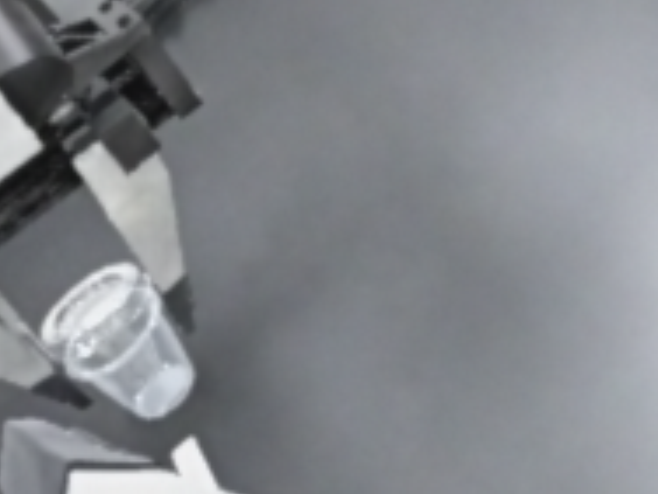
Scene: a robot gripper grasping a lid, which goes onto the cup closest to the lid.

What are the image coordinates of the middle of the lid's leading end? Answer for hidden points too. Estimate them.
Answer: (99, 317)
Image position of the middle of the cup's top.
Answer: (110, 330)
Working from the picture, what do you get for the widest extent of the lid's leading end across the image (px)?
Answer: 127 px
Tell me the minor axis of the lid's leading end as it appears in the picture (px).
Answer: 47 px
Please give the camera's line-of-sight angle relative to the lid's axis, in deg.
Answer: 69°
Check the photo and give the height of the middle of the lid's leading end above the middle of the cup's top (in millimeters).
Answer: 4.5 mm
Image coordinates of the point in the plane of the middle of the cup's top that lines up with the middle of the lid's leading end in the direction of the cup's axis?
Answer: (106, 325)
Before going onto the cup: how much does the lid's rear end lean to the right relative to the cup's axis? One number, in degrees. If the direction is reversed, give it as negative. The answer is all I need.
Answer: 5
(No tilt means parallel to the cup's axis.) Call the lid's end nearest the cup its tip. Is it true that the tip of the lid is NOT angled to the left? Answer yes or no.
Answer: no
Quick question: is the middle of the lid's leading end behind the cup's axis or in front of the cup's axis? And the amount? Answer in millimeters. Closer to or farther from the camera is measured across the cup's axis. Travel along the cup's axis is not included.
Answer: Can't tell exactly from this view: probably between 1.0 mm behind and 12.0 mm behind. I'd look again from closer, or from another side.
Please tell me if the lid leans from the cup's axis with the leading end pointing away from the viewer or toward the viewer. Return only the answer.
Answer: Toward
